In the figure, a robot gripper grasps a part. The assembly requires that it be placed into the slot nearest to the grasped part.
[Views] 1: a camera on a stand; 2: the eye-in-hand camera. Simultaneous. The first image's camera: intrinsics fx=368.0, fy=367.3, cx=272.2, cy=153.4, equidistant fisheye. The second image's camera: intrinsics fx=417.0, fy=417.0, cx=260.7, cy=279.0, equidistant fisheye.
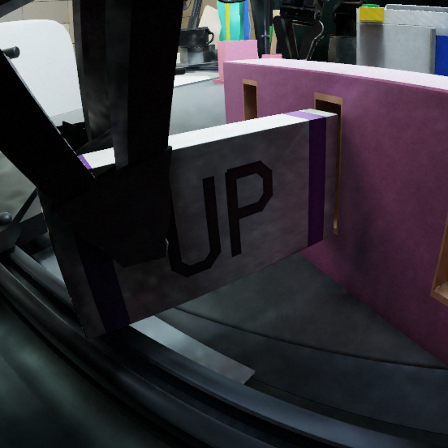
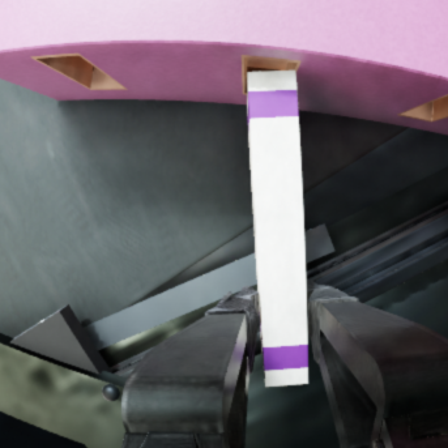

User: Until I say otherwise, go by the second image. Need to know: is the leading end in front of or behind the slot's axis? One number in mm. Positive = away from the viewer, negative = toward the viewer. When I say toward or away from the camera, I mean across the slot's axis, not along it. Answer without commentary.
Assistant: 2.8
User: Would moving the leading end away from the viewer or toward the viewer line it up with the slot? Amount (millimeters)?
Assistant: 2.8 mm toward
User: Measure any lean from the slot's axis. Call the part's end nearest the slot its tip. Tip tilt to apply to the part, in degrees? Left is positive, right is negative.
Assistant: -8°
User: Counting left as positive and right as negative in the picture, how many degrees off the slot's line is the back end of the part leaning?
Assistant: -8°
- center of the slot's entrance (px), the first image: (326, 165)
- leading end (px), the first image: (322, 173)
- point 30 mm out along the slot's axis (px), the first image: (256, 181)
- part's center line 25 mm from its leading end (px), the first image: (270, 191)
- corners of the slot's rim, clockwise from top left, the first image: (315, 98), (340, 104), (336, 229), (314, 214)
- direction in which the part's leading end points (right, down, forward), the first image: [0.78, -0.21, 0.59]
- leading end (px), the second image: (267, 88)
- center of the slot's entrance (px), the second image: (266, 80)
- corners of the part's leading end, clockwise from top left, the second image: (246, 71), (295, 69), (282, 101), (246, 102)
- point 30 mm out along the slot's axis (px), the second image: (258, 167)
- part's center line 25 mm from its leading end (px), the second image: (271, 160)
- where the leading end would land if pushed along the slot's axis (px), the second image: (267, 82)
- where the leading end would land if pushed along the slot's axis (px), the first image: (327, 172)
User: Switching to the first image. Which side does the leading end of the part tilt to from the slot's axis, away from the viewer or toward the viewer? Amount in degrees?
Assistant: 8 degrees away
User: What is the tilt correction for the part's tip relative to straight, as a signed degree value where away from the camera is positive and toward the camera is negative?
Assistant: -8°
